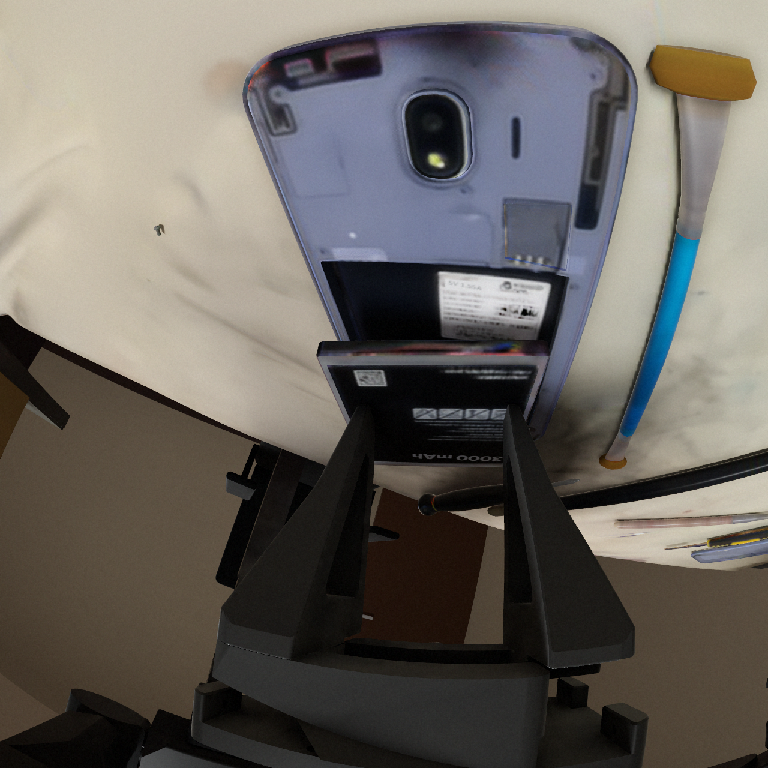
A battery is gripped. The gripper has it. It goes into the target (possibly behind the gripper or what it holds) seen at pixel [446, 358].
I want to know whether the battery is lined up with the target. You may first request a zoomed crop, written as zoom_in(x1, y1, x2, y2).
zoom_in(250, 140, 640, 530)
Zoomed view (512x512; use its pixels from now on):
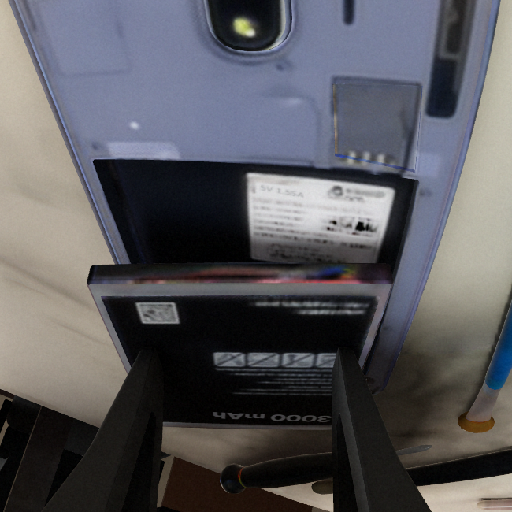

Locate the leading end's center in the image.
(243, 357)

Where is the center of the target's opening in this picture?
(258, 286)

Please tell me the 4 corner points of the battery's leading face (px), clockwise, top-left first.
(89, 263), (391, 262), (338, 416), (152, 413)

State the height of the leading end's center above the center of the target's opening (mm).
11.9

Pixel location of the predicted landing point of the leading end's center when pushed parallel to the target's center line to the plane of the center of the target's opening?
(251, 320)

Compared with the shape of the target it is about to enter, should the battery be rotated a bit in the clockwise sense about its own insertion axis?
No

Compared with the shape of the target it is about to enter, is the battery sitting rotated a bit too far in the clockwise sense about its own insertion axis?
Yes

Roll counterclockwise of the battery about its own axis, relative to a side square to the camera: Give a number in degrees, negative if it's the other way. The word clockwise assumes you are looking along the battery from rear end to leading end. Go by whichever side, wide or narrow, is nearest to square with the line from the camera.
2

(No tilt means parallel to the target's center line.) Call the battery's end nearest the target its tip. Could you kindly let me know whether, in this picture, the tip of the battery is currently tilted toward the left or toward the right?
The tip is tilted toward the left.

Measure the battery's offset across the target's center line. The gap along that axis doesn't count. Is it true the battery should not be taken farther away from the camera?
Yes

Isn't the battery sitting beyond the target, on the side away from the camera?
Yes

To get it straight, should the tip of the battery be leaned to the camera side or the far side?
Lean it 2° to the camera side.

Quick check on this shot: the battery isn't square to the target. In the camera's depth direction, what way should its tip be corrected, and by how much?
Toward the camera, 2°

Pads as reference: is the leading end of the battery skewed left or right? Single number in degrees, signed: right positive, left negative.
0
